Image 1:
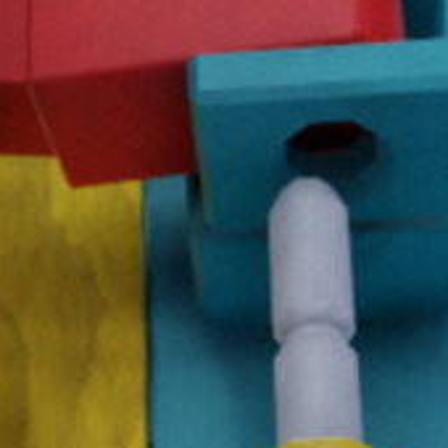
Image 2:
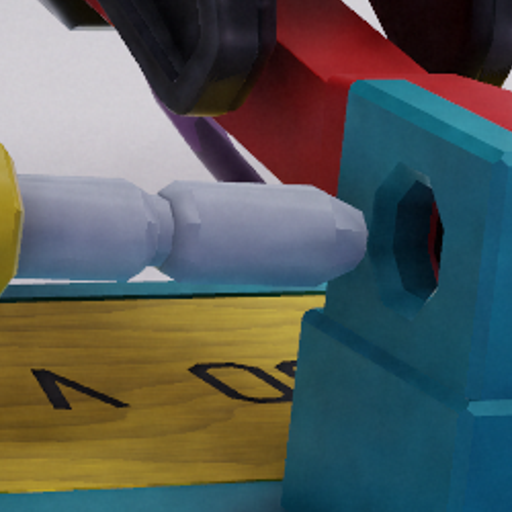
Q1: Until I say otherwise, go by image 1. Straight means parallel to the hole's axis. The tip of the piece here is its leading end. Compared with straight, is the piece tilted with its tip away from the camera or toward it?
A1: It's tilted with its tip away from the camera.
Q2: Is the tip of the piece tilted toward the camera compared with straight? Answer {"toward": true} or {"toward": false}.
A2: {"toward": false}
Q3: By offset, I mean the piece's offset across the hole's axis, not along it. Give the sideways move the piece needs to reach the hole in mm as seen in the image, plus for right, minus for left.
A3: +2.9 mm
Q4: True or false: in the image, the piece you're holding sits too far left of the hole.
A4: True
